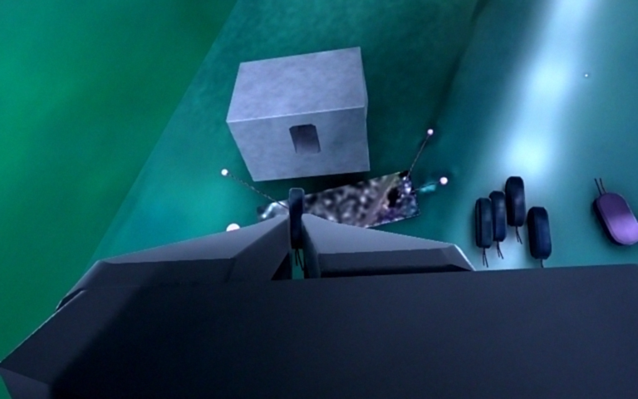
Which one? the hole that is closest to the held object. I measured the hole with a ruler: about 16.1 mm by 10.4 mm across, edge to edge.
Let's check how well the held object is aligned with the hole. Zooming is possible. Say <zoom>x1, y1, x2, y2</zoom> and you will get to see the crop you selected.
<zoom>200, 60, 460, 320</zoom>
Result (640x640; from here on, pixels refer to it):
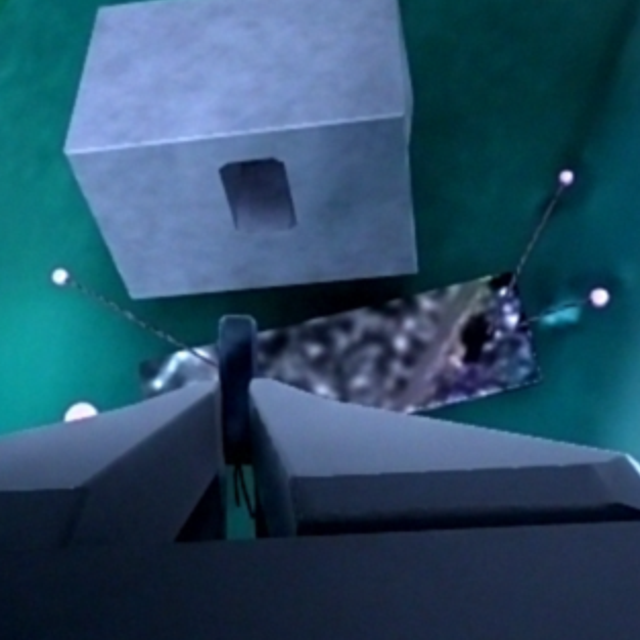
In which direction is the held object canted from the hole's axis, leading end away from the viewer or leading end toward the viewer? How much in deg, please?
Toward, 0.6°
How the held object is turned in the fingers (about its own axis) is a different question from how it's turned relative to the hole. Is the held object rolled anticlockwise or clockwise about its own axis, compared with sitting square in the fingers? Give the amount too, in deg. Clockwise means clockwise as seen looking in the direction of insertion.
Clockwise, 5.0°
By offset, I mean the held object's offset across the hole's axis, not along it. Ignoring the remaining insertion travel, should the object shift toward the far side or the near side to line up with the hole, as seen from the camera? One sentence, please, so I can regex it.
It should shift toward the far side.
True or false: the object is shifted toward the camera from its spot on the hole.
True
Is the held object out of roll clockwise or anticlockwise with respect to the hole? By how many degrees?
Clockwise, 13.9°
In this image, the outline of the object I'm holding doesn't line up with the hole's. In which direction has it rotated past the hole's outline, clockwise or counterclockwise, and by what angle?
Clockwise, 13.9°.
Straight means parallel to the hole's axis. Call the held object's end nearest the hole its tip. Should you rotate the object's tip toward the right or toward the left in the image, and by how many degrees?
Toward the right, 3.9°
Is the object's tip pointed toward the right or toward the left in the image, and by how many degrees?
Toward the left, 3.9°
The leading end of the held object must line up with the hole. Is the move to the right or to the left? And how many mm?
Right, 2.2 mm
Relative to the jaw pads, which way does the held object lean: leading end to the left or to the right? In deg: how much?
0.0°
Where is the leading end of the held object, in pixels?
(236, 325)
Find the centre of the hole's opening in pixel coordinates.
(259, 197)
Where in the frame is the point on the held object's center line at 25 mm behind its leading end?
(239, 481)
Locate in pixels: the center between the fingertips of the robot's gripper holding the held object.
(238, 426)
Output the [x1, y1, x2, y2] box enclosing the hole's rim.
[220, 157, 296, 234]
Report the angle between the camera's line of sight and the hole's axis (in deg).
44.1°
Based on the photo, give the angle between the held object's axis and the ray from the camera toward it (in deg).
52.6°
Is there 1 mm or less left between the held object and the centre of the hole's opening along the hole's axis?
No
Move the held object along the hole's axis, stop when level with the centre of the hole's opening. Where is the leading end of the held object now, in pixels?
(245, 192)
